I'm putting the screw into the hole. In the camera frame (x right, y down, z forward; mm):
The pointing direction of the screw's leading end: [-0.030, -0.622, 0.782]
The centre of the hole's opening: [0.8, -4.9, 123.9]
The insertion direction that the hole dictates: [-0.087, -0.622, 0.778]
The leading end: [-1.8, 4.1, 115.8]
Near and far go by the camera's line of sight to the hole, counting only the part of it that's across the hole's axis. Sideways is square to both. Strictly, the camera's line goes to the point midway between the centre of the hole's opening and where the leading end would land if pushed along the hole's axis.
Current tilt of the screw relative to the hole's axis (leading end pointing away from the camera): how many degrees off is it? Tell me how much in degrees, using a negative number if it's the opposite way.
1

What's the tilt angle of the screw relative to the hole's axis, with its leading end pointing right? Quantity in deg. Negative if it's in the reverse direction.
3

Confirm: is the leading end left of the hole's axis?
Yes

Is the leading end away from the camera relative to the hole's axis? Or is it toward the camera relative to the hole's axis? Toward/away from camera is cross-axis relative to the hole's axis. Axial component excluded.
Away
